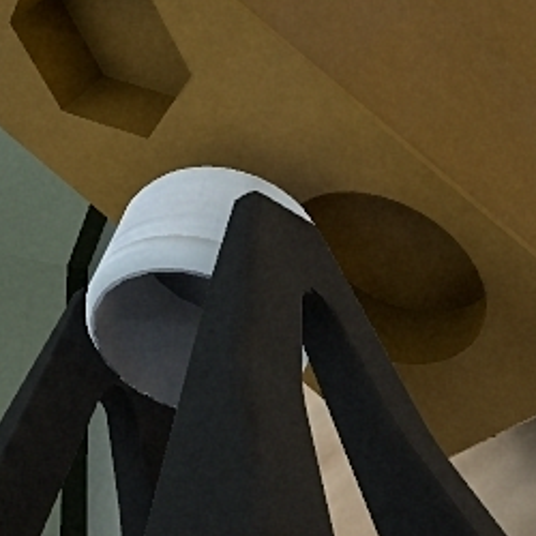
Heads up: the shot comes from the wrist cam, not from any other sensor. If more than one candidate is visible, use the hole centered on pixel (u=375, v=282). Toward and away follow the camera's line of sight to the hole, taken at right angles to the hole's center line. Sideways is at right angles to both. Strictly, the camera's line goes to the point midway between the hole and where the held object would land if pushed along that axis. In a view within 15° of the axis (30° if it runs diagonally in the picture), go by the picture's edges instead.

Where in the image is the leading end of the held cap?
[225, 243]

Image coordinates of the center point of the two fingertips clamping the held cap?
[190, 258]

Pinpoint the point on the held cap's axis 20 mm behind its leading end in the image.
[193, 337]

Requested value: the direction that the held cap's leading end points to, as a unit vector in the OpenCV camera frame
[0.21, -0.57, 0.80]

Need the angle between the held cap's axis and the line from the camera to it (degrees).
43.6°

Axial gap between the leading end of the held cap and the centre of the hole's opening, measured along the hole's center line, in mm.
8 mm

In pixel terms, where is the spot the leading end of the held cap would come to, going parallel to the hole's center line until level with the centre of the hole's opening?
[247, 213]

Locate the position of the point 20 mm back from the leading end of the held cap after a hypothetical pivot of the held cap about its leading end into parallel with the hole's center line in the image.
[159, 329]

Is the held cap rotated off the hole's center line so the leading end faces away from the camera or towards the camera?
Away

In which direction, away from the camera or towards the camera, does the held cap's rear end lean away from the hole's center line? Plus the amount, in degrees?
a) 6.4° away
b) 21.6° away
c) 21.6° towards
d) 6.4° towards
d

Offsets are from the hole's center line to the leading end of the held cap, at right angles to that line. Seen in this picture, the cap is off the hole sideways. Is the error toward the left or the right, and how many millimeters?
Toward the left, 23 mm

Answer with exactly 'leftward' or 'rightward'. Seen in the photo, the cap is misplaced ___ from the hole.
leftward

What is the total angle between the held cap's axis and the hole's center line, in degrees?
15.0°
